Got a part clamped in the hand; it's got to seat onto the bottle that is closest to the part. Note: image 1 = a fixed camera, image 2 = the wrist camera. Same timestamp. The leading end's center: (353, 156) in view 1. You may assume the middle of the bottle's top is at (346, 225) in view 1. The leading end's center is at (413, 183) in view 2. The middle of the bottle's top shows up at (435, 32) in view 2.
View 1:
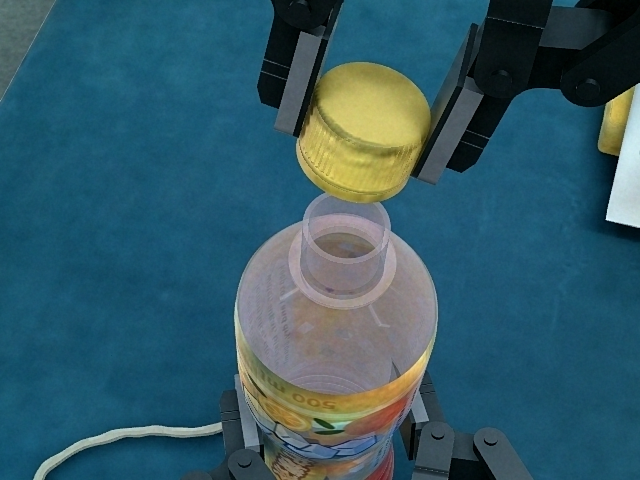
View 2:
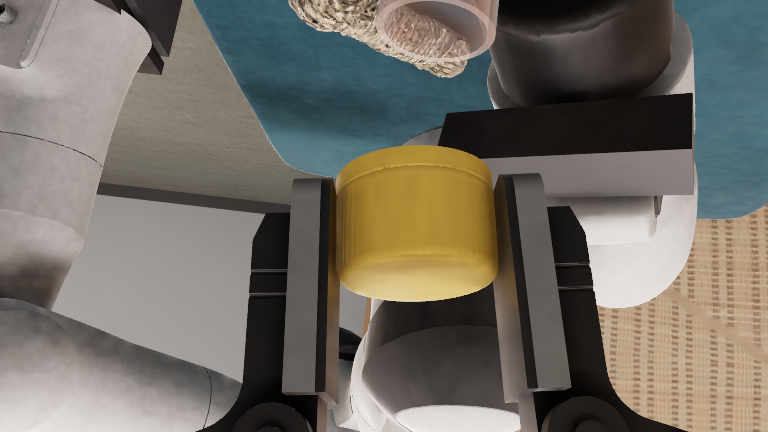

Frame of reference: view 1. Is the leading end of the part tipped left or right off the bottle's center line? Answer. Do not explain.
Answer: left

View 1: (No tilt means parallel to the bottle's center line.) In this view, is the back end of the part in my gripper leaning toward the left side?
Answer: No
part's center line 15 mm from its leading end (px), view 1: (368, 117)

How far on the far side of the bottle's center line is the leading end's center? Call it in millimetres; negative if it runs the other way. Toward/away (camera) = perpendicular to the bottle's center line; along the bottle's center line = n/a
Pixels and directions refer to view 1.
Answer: 0
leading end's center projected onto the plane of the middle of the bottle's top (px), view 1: (344, 224)
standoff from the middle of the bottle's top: 34 mm
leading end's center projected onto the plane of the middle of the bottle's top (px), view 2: (432, 31)

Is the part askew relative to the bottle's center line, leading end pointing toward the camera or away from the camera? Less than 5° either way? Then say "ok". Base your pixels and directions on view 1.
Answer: toward

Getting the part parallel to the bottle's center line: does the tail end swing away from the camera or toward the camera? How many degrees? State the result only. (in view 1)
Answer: 7° toward
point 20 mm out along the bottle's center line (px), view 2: (424, 119)
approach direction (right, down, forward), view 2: [0.13, -0.96, 0.26]

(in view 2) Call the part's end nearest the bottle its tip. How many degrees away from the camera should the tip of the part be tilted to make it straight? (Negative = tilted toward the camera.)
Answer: -8°

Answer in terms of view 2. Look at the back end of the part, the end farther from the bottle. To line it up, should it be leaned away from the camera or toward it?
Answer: Away
